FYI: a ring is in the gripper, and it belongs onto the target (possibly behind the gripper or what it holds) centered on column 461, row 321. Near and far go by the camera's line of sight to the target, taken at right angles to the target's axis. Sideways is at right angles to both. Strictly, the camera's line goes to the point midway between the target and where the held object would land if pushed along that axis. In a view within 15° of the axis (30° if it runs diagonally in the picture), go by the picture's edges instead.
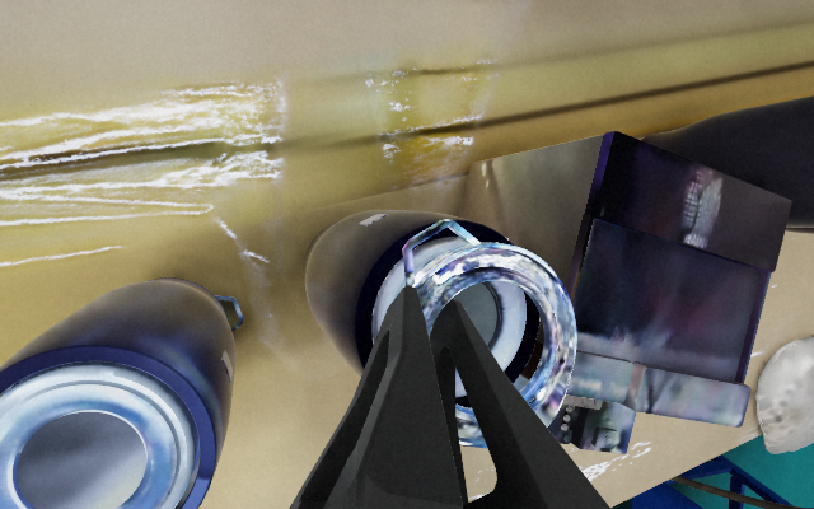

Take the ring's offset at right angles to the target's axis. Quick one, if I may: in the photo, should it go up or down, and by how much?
Up, 2.6 mm
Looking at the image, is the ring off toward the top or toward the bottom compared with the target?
It's off toward the bottom of the image.
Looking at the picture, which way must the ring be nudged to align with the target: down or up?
Up
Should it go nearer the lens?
Yes
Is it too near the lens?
No
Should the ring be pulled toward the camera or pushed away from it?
pulled
